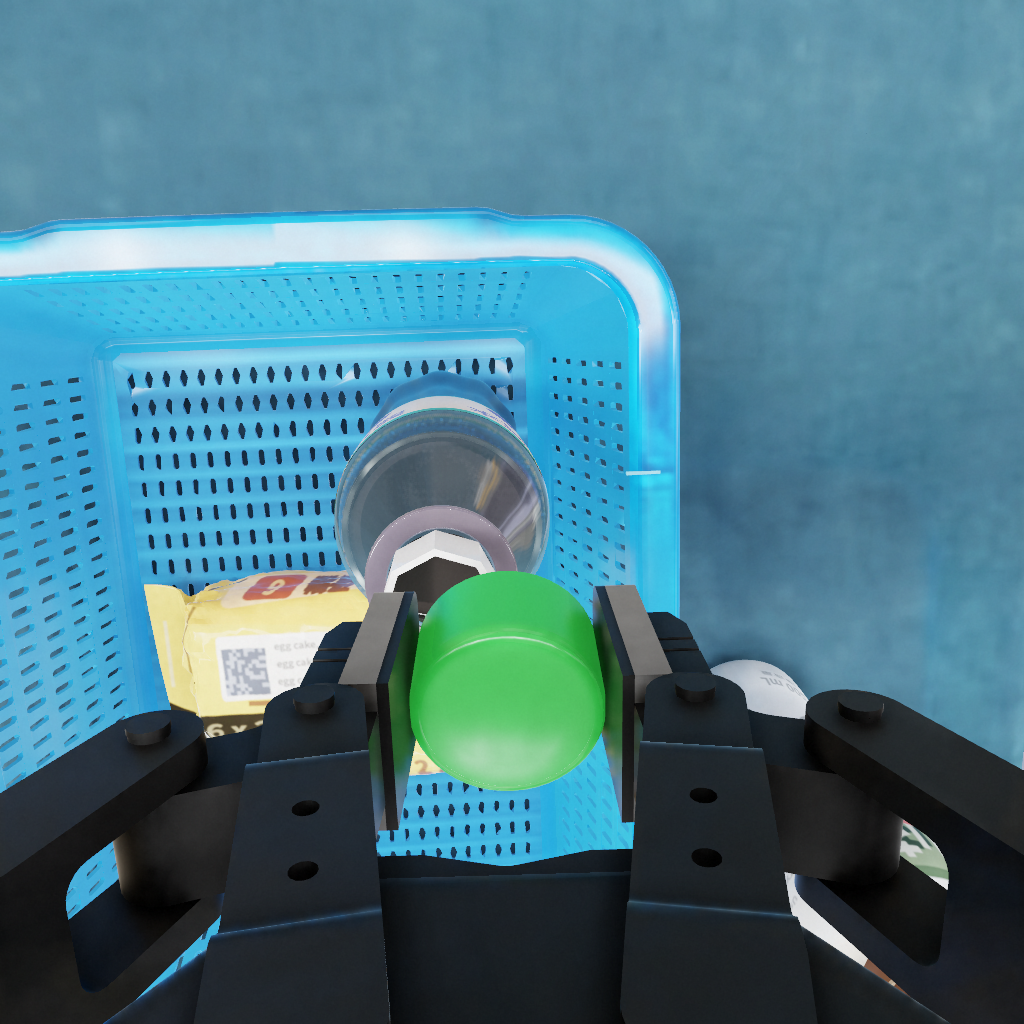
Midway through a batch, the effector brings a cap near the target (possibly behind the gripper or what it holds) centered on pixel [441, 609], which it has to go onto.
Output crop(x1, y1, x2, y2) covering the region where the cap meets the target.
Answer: crop(310, 410, 710, 810)
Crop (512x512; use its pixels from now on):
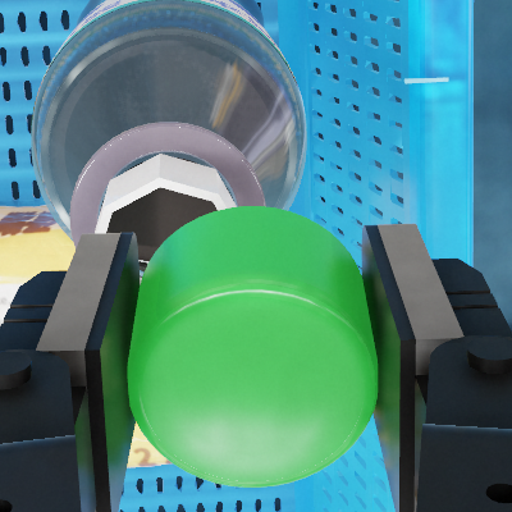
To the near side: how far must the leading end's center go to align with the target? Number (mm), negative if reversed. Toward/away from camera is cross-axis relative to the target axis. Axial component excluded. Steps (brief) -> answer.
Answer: Leading end at x=252, y=307, target at x=168, y=255
Gap along the axis ≈ 29.6 mm
Pushed straight on, it lands at x=240, y=239
Its miss has a component of 9.9 px to the near side
Scale that way ≈ 6.03 px/mm
Offset = 9.9 / 6.03 = 1.6 mm
Final answer: -1.6
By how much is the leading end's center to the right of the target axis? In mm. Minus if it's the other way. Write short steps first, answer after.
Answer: Leading end at x=252, y=307, target at x=168, y=255
Gap along the axis ≈ 29.6 mm
Pushed straight on, it lands at x=240, y=239
Its miss has a component of 73.3 px right
Scale that way ≈ 6.33 px/mm
Offset = 73.3 / 6.33 = 11.6 mm
Final answer: 11.6
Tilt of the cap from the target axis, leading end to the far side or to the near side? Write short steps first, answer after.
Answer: Leading end at x=252, y=307
10 mm back along its center line: x=252, y=349
If it were straight, that would be at x=257, y=336
The difference has a component of 13.9 px to the far side
At about 7.41 px/mm, that's 13.9 / 7.41 = 1.9 mm
Its tail end leans asin(1.9 / 10) = 11° that way, so its leading end points to the near side
Final answer: near side
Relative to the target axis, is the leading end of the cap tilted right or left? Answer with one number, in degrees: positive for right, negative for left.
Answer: 4
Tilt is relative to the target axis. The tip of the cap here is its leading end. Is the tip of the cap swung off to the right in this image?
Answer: Yes.
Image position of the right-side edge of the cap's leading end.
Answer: x=366, y=302
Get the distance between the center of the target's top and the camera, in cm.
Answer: 19.1 cm
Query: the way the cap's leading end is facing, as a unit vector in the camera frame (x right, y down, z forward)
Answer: [-0.01, -0.40, 0.92]
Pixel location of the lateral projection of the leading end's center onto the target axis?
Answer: x=166, y=326
